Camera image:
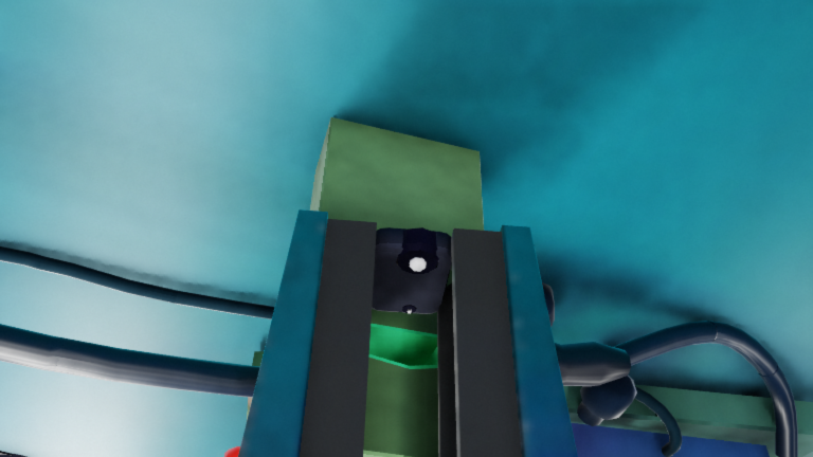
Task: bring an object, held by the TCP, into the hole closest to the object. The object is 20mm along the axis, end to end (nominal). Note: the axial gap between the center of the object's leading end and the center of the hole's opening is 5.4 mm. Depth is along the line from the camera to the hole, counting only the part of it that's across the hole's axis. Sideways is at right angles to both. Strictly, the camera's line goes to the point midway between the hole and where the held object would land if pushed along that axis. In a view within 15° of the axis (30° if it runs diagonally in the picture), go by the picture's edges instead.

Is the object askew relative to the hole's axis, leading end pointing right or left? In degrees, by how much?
10.5° right

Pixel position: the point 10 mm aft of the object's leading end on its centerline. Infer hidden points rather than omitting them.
(408, 272)

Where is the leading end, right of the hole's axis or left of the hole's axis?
Left

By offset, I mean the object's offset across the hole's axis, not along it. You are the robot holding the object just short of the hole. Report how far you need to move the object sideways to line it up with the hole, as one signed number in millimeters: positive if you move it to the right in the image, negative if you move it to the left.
+3.8 mm

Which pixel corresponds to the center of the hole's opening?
(403, 348)

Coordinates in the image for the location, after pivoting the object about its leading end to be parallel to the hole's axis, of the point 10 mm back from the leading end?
(420, 274)

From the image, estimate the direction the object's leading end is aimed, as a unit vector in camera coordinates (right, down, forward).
[-0.10, 0.63, 0.77]

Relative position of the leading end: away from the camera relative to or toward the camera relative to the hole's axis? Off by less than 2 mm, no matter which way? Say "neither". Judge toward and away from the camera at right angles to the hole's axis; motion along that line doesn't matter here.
Away

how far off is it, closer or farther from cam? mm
farther, 4.0 mm

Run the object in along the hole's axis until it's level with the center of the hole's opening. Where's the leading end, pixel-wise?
(394, 321)

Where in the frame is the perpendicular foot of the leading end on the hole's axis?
(412, 333)
